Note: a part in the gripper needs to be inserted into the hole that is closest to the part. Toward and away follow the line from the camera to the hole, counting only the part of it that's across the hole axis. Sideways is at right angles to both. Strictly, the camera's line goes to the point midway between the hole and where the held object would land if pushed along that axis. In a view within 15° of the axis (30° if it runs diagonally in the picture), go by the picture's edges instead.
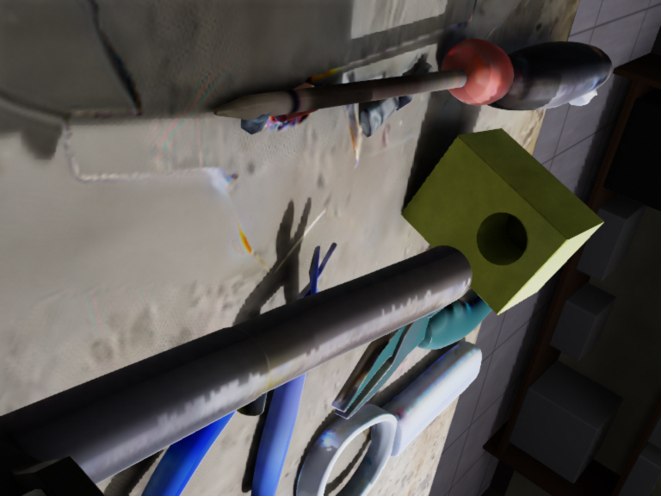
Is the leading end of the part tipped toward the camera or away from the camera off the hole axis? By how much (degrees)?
Toward, 1°
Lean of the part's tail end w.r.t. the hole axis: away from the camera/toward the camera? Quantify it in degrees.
Away, 1°
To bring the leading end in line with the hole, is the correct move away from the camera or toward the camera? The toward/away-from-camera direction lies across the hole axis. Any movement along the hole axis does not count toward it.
Away
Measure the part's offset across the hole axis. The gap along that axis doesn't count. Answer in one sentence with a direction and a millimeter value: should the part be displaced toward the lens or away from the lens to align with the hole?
It should be displaced 3.8 mm away from the lens.
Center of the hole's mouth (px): [501, 238]
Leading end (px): [446, 272]
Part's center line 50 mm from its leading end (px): [346, 318]
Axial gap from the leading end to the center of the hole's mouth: 4.73 cm
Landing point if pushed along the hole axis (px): [513, 243]
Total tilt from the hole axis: 1°
